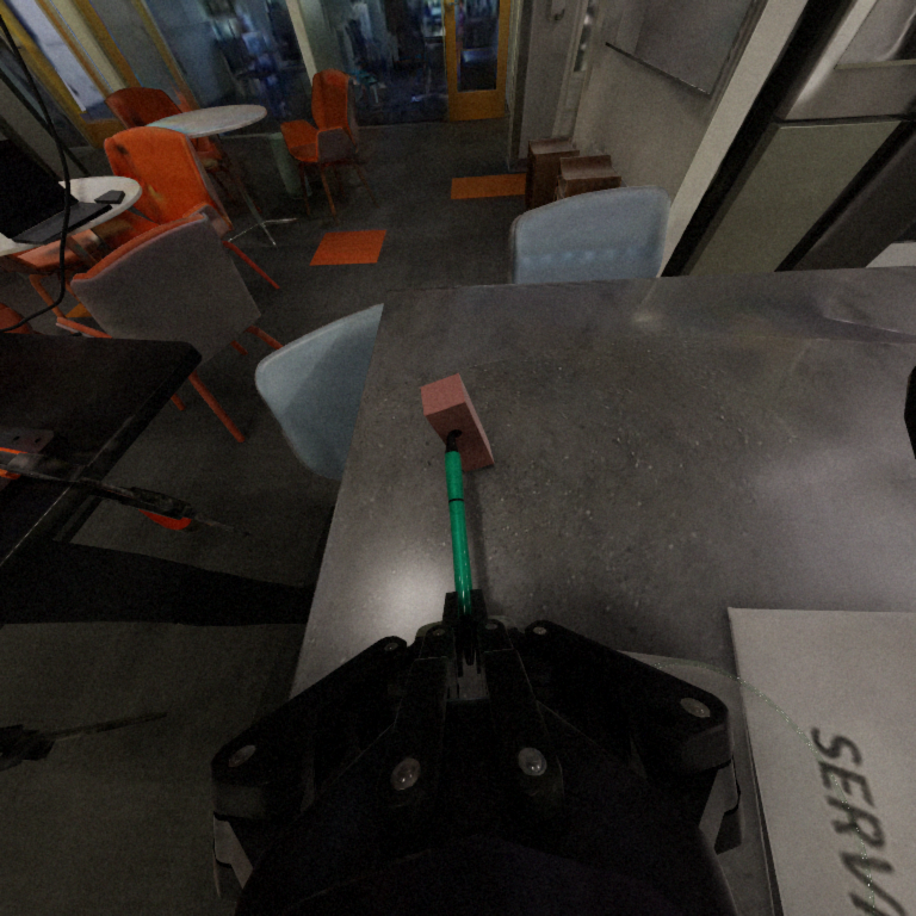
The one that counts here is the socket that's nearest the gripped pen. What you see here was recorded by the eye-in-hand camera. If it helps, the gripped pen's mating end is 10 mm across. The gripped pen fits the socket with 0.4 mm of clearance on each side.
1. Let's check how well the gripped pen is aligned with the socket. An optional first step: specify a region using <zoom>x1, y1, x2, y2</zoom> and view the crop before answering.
<zoom>400, 370, 520, 490</zoom>
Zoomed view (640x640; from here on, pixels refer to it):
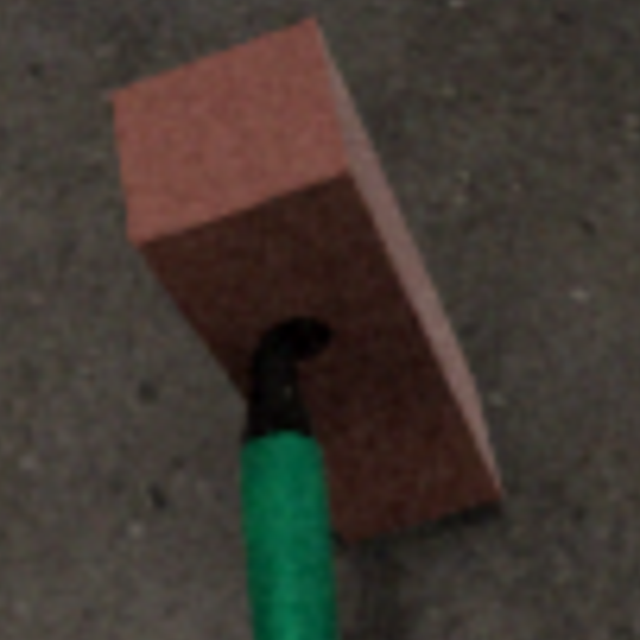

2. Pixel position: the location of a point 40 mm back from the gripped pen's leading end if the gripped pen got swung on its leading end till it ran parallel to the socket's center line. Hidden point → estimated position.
(316, 600)

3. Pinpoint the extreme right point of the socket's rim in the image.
(332, 334)

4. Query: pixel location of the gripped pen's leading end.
(271, 350)

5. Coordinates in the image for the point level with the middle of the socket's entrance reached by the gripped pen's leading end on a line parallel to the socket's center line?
(270, 347)

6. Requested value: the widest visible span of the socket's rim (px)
74 px

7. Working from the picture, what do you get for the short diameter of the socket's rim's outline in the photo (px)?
43 px

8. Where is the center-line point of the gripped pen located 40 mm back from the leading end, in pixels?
(293, 603)

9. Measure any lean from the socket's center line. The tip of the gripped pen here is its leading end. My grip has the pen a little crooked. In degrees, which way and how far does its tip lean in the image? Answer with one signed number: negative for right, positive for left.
-4.4°

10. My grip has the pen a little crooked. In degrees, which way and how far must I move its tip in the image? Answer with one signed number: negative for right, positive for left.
4.4°

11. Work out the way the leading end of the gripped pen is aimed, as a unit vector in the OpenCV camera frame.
[-0.08, -0.86, 0.50]

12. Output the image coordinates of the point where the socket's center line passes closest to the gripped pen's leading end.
(296, 344)

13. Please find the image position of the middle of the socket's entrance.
(295, 340)

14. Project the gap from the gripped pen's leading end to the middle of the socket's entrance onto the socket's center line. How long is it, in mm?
1 mm

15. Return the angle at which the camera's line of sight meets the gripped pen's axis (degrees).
55.1°
